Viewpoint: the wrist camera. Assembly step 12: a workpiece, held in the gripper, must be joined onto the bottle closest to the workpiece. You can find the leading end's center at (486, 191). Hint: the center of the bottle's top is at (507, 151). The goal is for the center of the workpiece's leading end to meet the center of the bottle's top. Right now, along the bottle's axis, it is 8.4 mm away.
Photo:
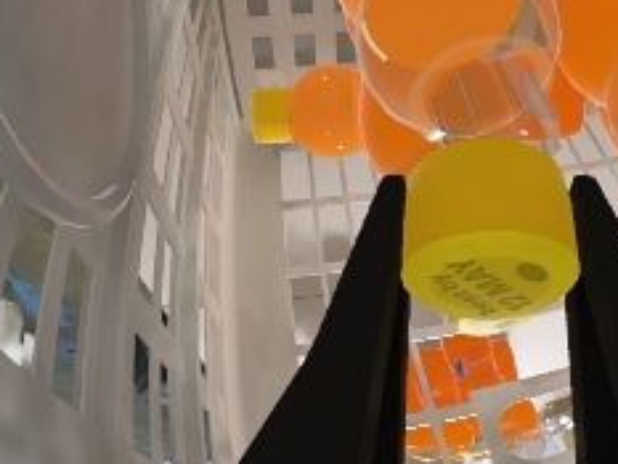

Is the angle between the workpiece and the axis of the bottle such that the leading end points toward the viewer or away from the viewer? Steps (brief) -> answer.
Leading end at (486, 191)
10 mm back along its center line: (488, 239)
If it were straight, that would be at (503, 237)
The difference has a component of 2.5 px toward the viewer
At about 3.07 px/mm, that's 2.5 / 3.07 = 0.8 mm
Its back end leans asin(0.8 / 10) = 5° that way, so its leading end points away from the viewer
=> away
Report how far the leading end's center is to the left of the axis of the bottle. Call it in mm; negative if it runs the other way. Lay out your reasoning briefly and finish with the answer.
Leading end at (486, 191), bottle at (507, 151)
Gap along the axis ≈ 8.4 mm
Pushed straight on, it lands at (473, 157)
Its miss has a component of 33.6 px to the left
Scale that way ≈ 5.38 px/mm
Offset = 33.6 / 5.38 = 6.2 mm
=> 6.2
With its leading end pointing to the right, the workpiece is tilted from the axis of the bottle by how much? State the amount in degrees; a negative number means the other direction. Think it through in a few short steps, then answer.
Leading end at (486, 191)
10 mm back along its center line: (488, 239)
If it were straight, that would be at (503, 237)
The difference has a component of 14.5 px to the left
At about 6.12 px/mm, that's 14.5 / 6.12 = 2.4 mm
Its back end leans asin(2.4 / 10) = 14° that way, so its leading end points to the right
=> 14
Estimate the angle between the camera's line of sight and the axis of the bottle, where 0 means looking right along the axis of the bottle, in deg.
52
